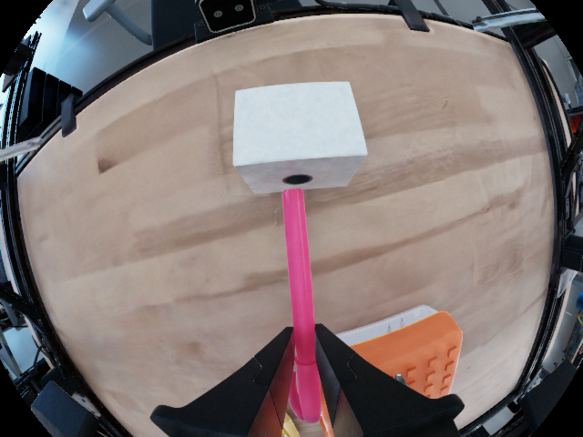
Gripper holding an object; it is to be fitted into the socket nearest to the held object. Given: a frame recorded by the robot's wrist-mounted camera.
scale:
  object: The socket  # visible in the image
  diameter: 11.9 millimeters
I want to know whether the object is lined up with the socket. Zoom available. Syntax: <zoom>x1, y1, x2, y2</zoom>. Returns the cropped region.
<zoom>210, 100, 370, 260</zoom>
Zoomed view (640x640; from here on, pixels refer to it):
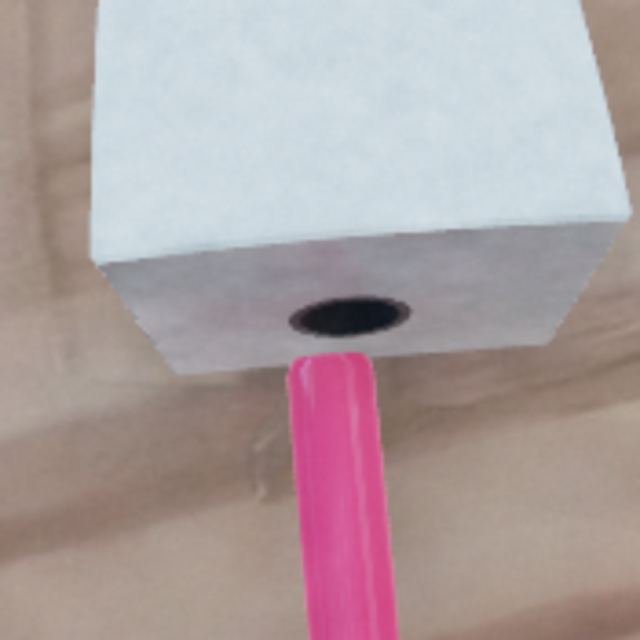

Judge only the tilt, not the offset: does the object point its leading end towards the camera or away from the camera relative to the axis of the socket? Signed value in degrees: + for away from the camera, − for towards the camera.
-11

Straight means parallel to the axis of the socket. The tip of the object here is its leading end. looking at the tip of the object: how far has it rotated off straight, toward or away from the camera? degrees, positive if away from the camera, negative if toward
-11°

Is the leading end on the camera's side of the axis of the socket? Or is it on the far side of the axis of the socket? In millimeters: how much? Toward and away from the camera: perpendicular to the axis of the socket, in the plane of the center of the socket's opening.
Camera's side, 6 mm

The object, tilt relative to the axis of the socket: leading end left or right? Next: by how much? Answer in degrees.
0°

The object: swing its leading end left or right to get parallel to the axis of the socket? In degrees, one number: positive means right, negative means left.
0

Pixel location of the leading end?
(328, 357)

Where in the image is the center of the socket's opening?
(350, 318)

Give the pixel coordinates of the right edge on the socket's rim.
(400, 314)

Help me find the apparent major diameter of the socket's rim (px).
101 px

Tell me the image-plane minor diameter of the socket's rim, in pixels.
33 px

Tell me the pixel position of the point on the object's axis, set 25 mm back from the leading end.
(348, 582)

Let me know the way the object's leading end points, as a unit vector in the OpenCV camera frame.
[-0.09, -1.00, -0.02]

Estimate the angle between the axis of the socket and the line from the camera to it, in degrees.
71°

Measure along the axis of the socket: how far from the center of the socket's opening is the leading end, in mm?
7 mm

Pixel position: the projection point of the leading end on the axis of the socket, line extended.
(355, 370)

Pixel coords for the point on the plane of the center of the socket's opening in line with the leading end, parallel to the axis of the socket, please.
(324, 302)
